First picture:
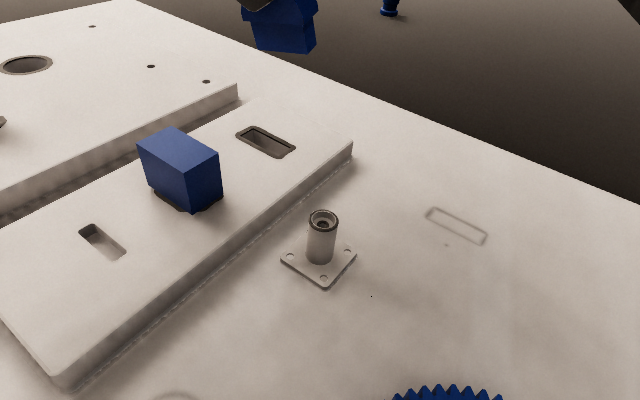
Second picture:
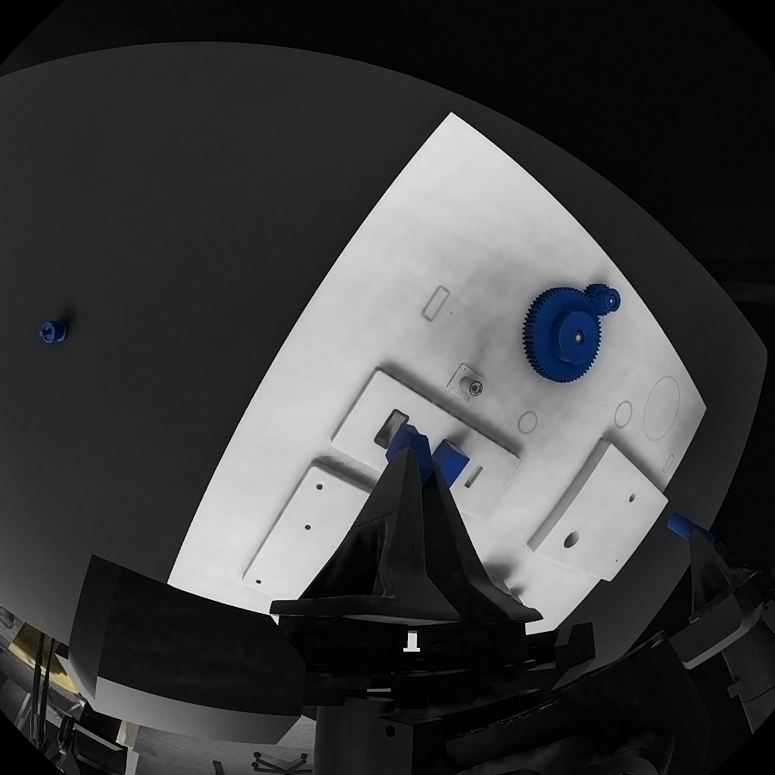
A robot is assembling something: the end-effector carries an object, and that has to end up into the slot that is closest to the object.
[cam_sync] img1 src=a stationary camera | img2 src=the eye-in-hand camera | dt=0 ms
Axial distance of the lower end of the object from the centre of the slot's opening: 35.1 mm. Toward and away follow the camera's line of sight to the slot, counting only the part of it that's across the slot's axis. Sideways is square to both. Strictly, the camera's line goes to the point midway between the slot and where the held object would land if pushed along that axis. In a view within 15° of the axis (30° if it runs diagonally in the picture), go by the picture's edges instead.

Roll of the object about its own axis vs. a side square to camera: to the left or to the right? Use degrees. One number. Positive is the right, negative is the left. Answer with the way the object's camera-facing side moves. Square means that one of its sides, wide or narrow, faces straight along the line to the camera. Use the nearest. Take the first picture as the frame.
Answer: -34

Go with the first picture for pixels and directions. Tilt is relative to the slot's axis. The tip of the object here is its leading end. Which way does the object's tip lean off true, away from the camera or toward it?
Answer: Away

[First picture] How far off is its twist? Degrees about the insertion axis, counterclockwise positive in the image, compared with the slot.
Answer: +11

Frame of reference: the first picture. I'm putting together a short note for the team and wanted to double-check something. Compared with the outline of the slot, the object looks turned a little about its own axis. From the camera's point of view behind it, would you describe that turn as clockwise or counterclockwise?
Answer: Counterclockwise

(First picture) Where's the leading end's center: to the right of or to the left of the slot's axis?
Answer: right

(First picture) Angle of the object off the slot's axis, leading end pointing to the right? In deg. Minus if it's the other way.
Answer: 13

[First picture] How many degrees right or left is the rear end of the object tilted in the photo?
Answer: 13° left.

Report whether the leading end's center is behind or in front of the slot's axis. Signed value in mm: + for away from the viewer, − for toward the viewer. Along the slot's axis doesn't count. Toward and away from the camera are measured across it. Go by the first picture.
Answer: 2.2

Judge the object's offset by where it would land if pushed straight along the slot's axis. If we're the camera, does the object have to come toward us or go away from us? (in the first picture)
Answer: toward us

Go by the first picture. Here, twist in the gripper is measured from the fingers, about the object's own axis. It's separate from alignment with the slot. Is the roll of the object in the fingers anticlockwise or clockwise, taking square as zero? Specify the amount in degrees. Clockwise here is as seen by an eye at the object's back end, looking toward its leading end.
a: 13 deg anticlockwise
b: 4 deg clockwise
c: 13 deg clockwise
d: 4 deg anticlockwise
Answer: a
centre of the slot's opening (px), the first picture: [265, 141]
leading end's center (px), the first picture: [286, 47]
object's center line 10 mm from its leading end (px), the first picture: [280, 15]
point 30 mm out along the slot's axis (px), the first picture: [263, 64]
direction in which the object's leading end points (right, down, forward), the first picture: [0.13, 0.67, 0.73]
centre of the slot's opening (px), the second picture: [391, 429]
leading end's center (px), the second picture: [399, 440]
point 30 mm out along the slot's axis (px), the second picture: [403, 450]
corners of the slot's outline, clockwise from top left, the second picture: [395, 411], [406, 418], [387, 446], [376, 440]
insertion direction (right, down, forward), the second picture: [-0.18, -0.22, 0.96]
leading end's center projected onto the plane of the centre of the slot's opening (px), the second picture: [385, 417]
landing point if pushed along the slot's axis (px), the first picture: [284, 138]
